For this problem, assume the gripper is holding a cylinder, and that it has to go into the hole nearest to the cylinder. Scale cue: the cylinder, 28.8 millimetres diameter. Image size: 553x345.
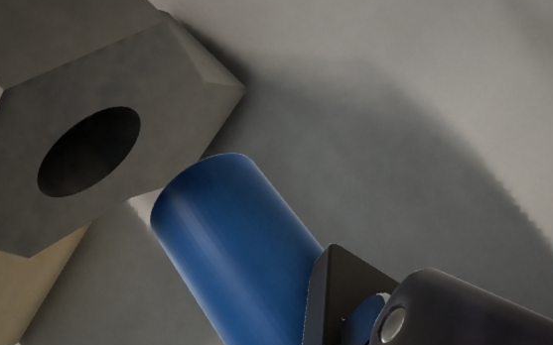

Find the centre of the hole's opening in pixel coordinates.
[91, 153]

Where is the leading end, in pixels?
[203, 196]

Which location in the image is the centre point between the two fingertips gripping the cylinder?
[320, 330]

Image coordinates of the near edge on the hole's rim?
[67, 130]

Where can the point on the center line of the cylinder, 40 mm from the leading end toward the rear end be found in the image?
[298, 329]

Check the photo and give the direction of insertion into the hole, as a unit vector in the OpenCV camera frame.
[-0.67, -0.69, 0.27]

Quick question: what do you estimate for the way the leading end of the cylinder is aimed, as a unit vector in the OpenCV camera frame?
[-0.54, -0.69, 0.48]

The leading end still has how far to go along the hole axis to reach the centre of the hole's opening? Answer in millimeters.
29.5 mm

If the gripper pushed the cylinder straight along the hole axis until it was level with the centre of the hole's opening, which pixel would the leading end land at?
[126, 114]

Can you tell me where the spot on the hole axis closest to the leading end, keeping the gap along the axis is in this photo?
[165, 235]

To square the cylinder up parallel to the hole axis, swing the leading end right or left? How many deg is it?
left, 7°

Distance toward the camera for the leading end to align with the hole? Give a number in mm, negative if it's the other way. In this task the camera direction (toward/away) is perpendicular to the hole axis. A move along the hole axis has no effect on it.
-3.2

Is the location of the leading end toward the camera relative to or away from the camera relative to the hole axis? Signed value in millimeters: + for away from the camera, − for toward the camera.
-3.2

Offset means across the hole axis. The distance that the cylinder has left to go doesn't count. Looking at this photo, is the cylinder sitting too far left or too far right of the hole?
It's sitting too far right.

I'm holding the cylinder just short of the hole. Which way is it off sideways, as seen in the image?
Right.

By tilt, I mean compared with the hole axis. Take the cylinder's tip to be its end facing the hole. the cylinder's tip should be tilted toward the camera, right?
yes

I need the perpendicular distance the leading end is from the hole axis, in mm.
13.3 mm
